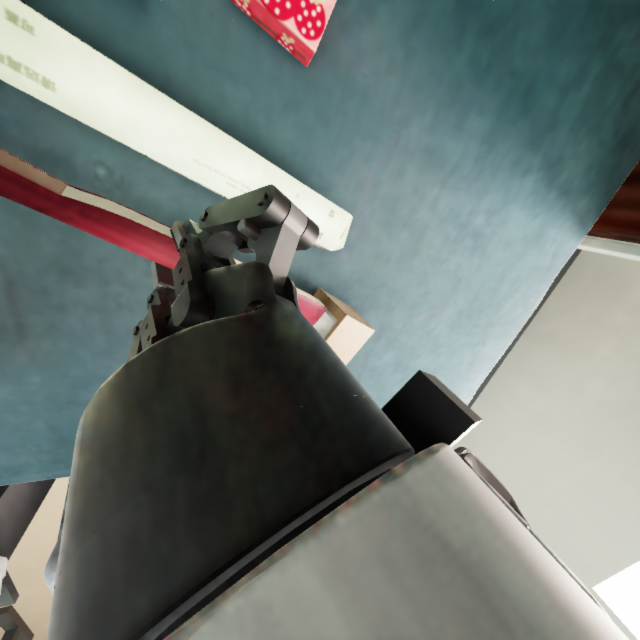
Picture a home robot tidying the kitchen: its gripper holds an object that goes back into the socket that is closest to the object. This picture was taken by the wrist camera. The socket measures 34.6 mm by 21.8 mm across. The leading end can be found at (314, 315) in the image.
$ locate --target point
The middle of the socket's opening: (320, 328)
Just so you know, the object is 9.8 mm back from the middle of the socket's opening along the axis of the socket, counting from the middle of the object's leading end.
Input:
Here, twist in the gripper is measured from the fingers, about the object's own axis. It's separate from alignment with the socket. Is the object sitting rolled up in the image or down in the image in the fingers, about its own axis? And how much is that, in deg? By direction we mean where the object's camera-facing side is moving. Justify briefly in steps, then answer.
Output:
Across its leading end, its midline runs from (305, 325) to (323, 303)
Square in the fingers, that would run from (305, 326) to (323, 303)
So it's rolled about 0°
Answer: 0°
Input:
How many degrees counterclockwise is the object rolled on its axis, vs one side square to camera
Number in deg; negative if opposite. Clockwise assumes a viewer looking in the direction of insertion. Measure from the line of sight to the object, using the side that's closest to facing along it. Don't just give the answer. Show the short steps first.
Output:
Across its leading end, its midline runs from (305, 325) to (323, 303)
Square to the camera, that would run from (308, 328) to (320, 301)
So it's rolled about 19° clockwise
Answer: -19
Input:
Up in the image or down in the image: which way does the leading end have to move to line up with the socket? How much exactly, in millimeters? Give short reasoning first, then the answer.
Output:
Leading end at (314, 315), socket at (320, 328)
Gap along the axis ≈ 9.8 mm
Pushed straight in, it lands at (320, 317)
Its miss has a component of 9.8 px up in the image
Scale that way ≈ 0.89 px/mm
Offset = 9.8 / 0.89 = 11.0 mm
Answer: Down, 11.0 mm
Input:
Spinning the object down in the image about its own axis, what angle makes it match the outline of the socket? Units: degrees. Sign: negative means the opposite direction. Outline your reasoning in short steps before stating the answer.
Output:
Across its leading end, its midline runs from (305, 325) to (323, 303)
Matched to the socket, that would run from (305, 326) to (323, 303)
So it's rolled about 1° down in the image
Answer: -1
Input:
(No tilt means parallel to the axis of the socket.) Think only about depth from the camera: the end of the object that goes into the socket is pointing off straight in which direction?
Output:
Away from the camera
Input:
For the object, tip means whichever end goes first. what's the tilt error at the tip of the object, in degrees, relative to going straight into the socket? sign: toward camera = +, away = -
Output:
-4°
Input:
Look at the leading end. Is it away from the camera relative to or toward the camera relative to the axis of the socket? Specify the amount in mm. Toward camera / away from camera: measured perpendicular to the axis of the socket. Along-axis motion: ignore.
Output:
Away, 7.6 mm
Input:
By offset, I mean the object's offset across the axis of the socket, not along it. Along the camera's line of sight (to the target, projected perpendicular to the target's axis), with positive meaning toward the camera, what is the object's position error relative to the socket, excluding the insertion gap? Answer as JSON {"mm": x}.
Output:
{"mm": -7.6}
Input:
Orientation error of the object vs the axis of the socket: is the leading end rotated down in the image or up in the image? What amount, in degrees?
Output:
Up, 1°
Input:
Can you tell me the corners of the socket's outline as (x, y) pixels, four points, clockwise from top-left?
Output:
(324, 311), (334, 322), (315, 346), (306, 334)
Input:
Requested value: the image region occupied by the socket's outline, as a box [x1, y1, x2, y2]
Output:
[306, 311, 334, 346]
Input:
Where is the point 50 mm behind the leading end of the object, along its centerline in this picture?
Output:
(281, 299)
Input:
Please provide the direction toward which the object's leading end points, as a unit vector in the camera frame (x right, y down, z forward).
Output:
[0.60, 0.27, 0.75]
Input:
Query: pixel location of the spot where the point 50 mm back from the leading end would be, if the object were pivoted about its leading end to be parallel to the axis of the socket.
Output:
(279, 298)
